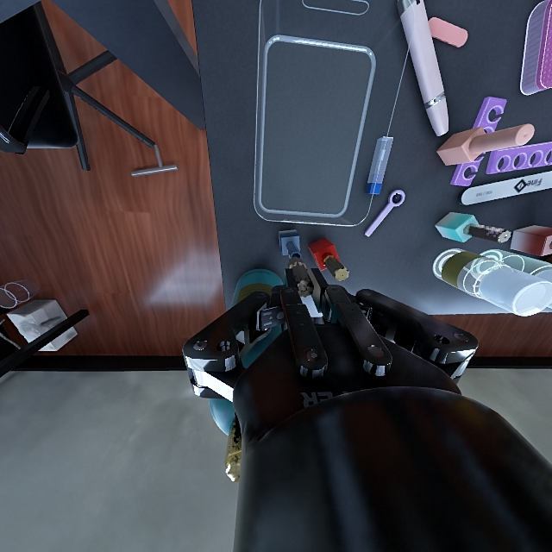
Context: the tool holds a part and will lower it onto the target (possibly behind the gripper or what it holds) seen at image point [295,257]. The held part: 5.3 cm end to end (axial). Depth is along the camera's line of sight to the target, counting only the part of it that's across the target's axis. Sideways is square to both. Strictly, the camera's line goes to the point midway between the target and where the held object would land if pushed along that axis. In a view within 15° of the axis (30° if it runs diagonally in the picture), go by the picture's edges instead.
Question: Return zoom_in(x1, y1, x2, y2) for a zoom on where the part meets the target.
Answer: zoom_in(250, 210, 350, 310)
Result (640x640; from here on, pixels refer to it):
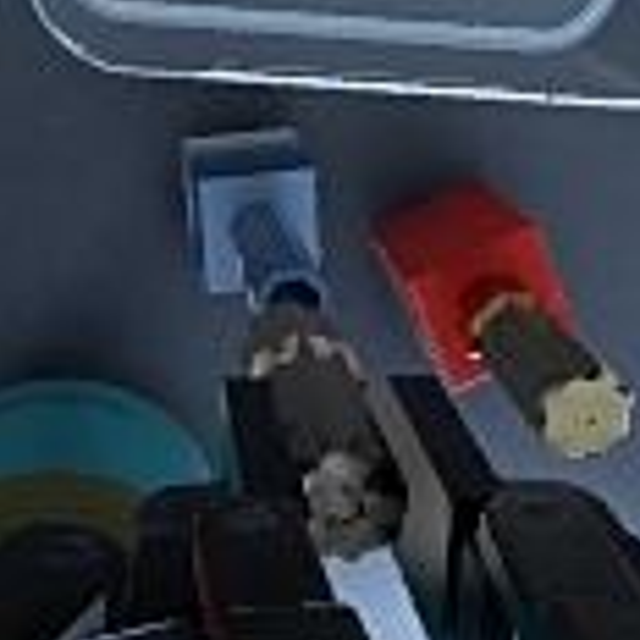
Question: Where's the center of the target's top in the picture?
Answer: x=291, y=306
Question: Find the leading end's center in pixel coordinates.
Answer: x=289, y=350
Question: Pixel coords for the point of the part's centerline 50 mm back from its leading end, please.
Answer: x=343, y=498
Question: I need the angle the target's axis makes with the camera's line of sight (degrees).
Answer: 20°
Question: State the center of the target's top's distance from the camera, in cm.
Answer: 22.3 cm
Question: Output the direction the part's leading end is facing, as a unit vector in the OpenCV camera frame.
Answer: [-0.05, -0.42, 0.90]
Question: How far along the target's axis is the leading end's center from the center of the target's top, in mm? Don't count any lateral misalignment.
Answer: Hard to tell at this size: about 0 to 21 mm. A closer look would help.
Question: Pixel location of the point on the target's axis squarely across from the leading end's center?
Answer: x=304, y=336
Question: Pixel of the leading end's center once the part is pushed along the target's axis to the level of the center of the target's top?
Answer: x=278, y=320
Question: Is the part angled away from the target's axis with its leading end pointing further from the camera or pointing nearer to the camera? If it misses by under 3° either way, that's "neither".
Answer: neither
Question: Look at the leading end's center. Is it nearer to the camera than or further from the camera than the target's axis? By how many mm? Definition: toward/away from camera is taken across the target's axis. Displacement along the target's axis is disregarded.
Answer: Further, 1.4 mm
